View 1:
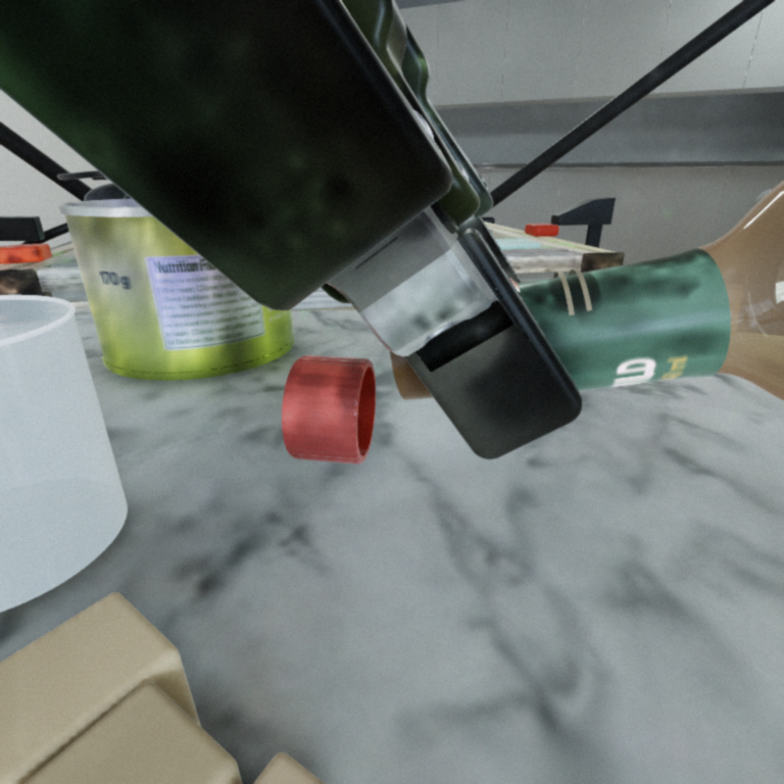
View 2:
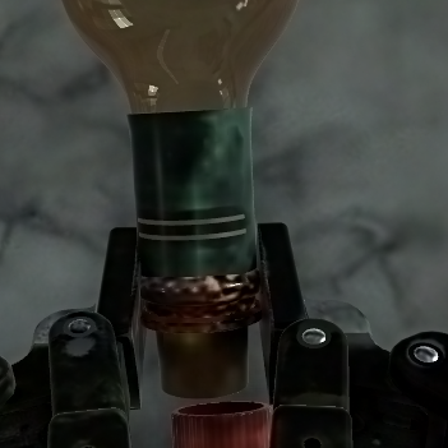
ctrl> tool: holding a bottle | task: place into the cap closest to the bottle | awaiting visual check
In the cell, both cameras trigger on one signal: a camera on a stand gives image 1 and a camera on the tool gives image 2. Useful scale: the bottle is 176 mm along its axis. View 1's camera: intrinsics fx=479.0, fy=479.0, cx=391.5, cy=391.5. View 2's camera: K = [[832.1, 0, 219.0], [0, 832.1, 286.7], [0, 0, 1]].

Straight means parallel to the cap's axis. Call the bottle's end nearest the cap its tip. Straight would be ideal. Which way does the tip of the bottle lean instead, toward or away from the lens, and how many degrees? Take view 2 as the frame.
Away from the lens, 12°

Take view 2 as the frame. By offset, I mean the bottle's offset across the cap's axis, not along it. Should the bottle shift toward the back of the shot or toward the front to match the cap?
Toward the back

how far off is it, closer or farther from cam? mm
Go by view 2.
closer, 12.0 mm

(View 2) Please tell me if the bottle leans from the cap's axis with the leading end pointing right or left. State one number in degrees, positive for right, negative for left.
0

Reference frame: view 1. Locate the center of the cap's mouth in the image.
(366, 411)

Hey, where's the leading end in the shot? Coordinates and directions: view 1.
(399, 357)

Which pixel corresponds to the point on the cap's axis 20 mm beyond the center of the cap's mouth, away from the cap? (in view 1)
(456, 417)

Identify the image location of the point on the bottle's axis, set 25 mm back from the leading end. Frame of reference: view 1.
(517, 340)

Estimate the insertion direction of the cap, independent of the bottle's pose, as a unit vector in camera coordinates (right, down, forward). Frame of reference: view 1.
[-0.99, -0.06, 0.14]

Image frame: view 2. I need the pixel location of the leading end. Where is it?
(204, 385)

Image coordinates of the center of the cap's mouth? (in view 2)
(221, 408)

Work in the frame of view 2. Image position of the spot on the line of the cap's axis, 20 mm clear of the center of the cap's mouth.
(215, 322)

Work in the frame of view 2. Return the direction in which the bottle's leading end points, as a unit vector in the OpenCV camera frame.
[0.05, 0.98, 0.21]

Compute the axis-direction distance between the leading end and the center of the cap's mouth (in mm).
7.1

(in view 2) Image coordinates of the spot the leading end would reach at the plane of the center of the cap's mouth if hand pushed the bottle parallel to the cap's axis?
(206, 417)

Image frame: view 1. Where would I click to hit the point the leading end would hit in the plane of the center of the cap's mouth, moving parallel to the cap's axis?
(368, 356)
